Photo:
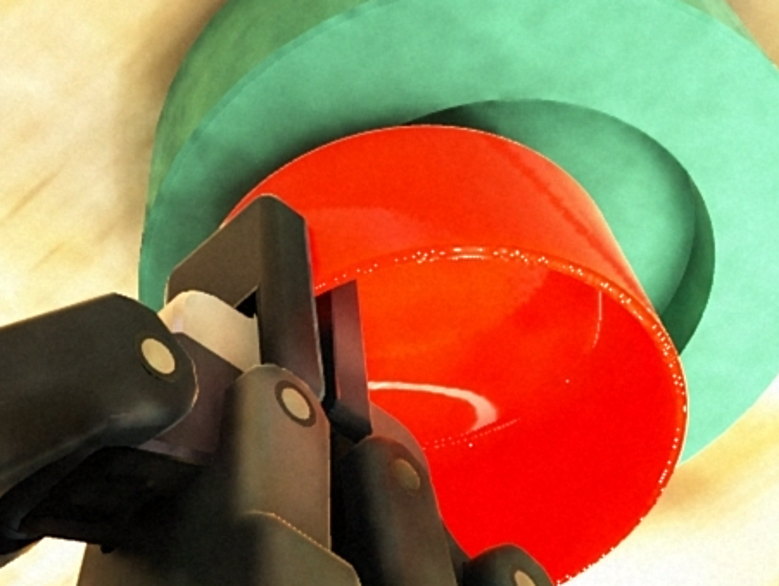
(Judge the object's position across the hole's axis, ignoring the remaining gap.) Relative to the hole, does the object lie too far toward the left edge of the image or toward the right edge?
It lies too far toward the left edge.

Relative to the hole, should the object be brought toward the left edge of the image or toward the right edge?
It should be brought toward the right edge.

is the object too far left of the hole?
yes

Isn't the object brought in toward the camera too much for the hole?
Yes

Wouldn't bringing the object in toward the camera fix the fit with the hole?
No

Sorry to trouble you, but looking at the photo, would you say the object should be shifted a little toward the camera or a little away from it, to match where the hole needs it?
away
